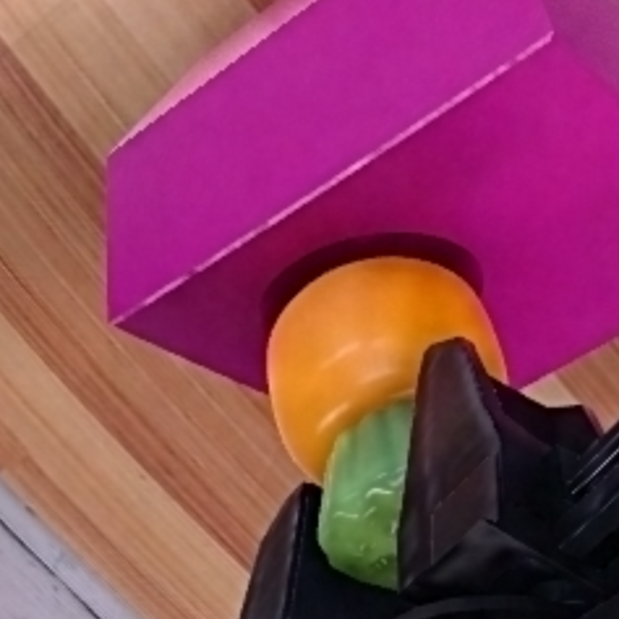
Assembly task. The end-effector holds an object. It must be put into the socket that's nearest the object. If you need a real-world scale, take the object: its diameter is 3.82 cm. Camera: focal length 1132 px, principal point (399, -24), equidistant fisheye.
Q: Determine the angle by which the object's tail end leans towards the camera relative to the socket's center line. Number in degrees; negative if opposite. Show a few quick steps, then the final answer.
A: If it were straight, the object would be seen about 59° from end-on
It's seen about 44° from end-on
Its tail end leans 59 - 44 = 15° nearer to the camera, so its leading end points further from the camera
So: +15
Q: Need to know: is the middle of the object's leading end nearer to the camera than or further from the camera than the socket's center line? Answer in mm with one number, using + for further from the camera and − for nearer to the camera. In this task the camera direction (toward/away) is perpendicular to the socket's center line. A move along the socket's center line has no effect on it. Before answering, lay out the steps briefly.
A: Leading end at (375, 339), socket at (371, 301)
Gap along the axis ≈ 7.3 mm
Pushed straight in, it lands at (368, 304)
Its miss has a component of 1.9 px further from the camera
Scale that way ≈ 3.12 px/mm
Offset = 1.9 / 3.12 = 0.6 mm
So: +0.6
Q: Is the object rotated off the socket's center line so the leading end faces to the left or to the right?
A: Left
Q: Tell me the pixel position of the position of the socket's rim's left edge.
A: (258, 322)
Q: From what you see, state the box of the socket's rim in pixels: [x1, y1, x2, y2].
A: [258, 232, 483, 361]
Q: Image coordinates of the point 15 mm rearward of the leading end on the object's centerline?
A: (393, 402)
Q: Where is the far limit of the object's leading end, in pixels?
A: (391, 411)
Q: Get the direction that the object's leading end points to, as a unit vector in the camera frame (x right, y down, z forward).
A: [-0.20, -0.42, 0.89]
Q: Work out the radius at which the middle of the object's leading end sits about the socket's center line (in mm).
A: 0.8
